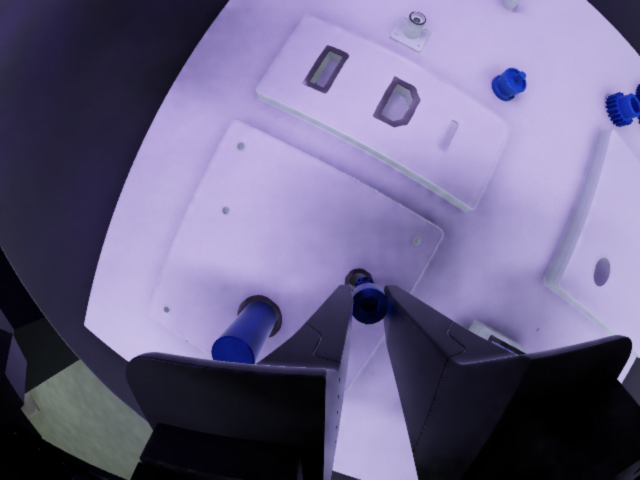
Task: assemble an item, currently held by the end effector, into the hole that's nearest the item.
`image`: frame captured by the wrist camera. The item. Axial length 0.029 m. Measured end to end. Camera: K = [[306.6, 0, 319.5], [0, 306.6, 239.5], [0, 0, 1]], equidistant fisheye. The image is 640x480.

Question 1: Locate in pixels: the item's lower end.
(365, 285)
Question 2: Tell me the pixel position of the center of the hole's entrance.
(358, 282)
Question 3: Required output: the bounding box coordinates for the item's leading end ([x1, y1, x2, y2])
[355, 276, 374, 295]
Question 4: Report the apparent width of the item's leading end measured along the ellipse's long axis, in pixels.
20 px
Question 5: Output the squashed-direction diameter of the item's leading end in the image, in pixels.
19 px
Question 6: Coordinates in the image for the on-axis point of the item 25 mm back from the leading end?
(367, 303)
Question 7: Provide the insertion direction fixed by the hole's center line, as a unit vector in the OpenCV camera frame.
[0.05, -0.10, 0.99]
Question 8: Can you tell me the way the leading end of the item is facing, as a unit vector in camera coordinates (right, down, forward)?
[0.10, -0.10, 0.99]
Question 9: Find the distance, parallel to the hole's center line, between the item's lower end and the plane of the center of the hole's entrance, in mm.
Unclear from nearly end-on: roughly 0 to 12 mm. A look from the side would settle it.
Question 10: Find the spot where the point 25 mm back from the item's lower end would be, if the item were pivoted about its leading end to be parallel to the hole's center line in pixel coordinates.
(371, 303)
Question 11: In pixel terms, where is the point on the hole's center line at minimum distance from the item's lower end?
(360, 287)
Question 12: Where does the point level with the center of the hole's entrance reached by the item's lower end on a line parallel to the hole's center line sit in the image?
(363, 281)
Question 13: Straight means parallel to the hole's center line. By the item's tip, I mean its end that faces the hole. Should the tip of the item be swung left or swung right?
It should be swung left.
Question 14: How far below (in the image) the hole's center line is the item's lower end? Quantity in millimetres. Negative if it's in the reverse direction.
-0.6
